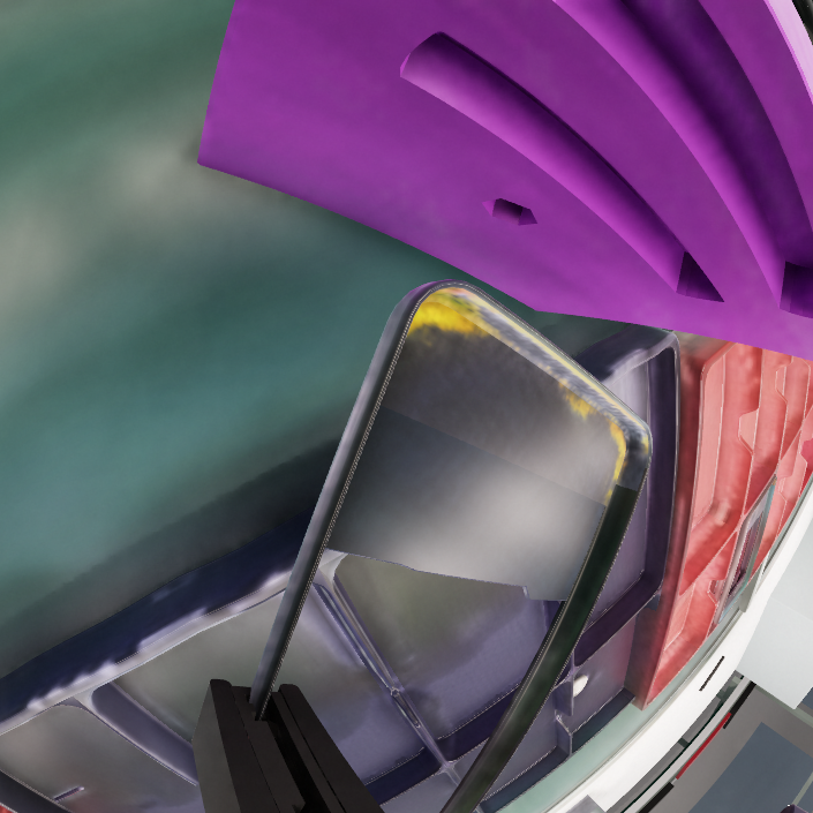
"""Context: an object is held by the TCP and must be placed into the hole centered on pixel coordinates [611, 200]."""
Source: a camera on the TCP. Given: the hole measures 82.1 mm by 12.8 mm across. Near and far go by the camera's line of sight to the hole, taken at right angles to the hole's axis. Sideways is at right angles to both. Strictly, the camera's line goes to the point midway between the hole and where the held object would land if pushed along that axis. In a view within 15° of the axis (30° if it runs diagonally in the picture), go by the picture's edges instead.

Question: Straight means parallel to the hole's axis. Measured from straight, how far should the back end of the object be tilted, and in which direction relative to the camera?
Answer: 10°, away from the camera
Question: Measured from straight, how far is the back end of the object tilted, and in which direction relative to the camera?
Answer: 10°, toward the camera
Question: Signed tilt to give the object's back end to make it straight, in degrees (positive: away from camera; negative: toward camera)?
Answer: +10°
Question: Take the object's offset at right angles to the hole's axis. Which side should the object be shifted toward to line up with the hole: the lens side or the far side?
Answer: the lens side
